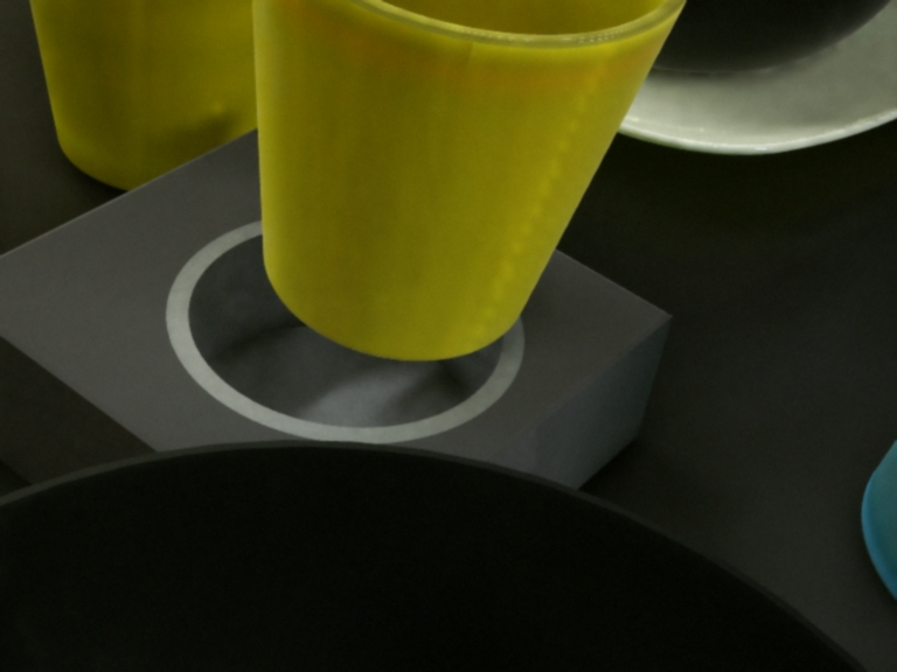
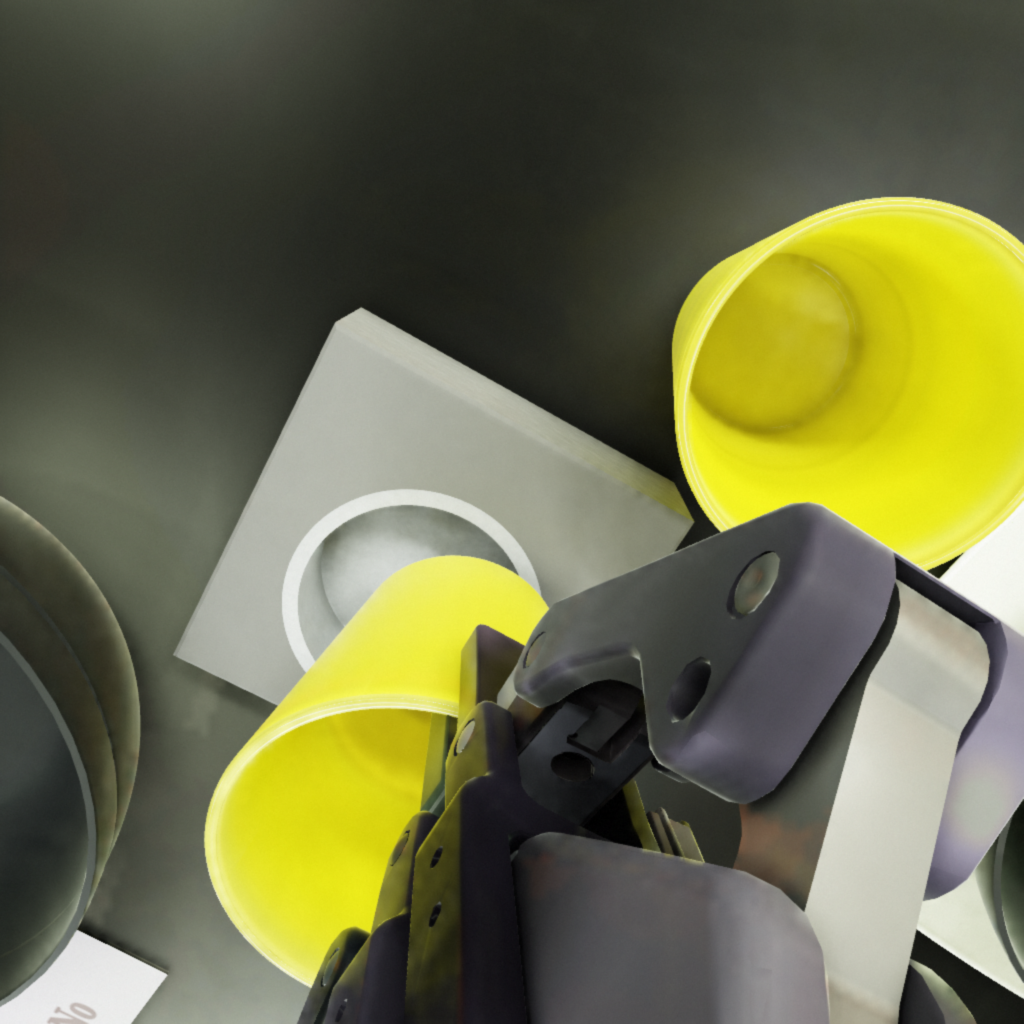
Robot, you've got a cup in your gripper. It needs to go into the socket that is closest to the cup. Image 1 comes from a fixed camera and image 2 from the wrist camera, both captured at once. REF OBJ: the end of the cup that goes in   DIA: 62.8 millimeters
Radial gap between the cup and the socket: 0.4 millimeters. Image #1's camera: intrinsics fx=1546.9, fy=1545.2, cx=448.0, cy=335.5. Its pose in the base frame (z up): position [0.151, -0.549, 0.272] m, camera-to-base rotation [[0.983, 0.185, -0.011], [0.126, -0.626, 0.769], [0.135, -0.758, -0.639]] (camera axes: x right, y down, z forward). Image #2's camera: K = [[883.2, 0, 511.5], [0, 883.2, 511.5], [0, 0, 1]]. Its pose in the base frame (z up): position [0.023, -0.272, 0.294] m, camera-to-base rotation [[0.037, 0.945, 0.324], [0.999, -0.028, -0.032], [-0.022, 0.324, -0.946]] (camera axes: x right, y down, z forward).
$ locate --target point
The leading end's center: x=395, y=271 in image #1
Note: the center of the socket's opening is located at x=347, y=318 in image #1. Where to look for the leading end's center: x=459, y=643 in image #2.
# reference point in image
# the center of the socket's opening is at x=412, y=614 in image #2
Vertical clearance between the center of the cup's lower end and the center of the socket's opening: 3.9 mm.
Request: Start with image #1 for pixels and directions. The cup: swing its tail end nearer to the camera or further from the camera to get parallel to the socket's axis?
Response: further

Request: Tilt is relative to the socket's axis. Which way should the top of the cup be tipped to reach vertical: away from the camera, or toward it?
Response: away

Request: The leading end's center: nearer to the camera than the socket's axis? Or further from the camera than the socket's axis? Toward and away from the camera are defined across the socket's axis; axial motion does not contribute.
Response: further

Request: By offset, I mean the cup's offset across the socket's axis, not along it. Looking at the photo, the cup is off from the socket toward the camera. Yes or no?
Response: No

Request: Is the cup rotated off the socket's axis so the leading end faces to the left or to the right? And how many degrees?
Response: 3° left

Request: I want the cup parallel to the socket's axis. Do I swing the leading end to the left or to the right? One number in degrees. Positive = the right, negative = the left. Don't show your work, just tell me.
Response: 3
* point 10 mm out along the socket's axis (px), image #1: x=352, y=279
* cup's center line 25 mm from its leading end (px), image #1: x=416, y=177
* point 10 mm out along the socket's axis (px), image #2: x=407, y=630
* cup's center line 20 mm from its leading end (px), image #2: x=450, y=684
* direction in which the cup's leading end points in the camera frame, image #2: [0.07, -0.38, 0.92]
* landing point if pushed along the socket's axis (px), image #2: x=460, y=636
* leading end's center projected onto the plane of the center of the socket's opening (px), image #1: x=393, y=286

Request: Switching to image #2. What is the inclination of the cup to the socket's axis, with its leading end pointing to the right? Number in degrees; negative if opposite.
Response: 2
